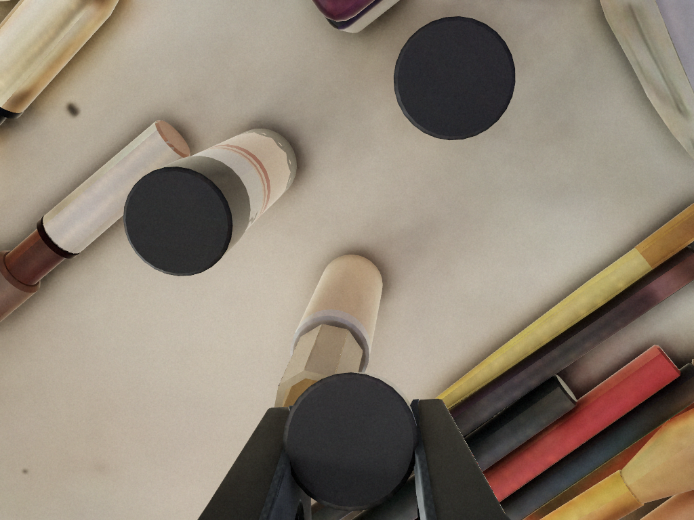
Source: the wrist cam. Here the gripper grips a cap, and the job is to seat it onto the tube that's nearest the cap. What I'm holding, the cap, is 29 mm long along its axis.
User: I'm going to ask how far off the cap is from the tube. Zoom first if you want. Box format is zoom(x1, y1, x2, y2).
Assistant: zoom(190, 220, 490, 520)
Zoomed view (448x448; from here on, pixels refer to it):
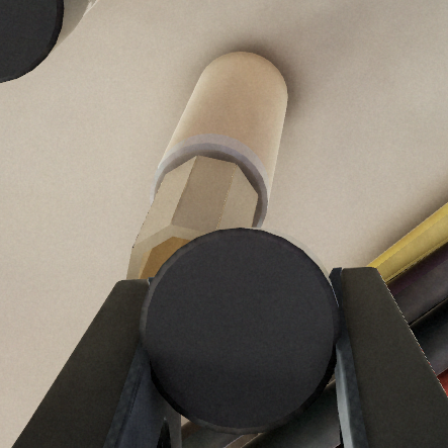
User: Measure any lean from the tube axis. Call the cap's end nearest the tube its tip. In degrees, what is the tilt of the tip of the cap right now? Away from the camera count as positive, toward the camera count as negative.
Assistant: +22.3°
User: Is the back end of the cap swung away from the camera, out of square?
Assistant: No
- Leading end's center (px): (256, 309)
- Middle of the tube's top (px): (181, 280)
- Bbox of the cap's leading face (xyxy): [176, 228, 336, 391]
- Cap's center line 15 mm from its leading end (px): (248, 319)
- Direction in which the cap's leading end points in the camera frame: [0.07, 0.14, 0.99]
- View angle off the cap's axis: 4.9 deg
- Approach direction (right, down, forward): [0.10, -0.25, 0.96]
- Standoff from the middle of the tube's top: 0.0048 m
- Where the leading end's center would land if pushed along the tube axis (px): (259, 290)
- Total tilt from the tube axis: 22.7 deg
